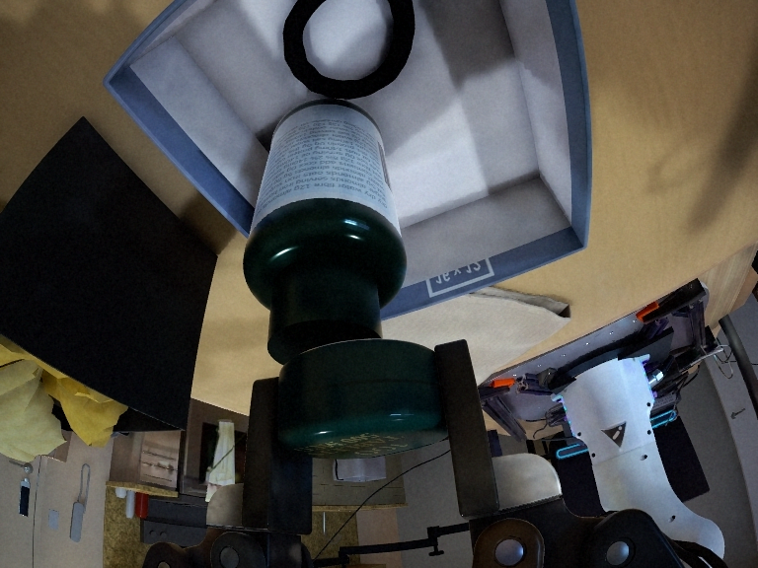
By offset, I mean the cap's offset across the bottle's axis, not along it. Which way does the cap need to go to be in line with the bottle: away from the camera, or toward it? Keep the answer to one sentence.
It needs to go away from the camera.

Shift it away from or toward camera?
Away

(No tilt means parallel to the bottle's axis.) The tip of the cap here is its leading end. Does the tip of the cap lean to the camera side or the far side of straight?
It leans to the camera side, by 2°.

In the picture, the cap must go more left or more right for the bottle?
More left
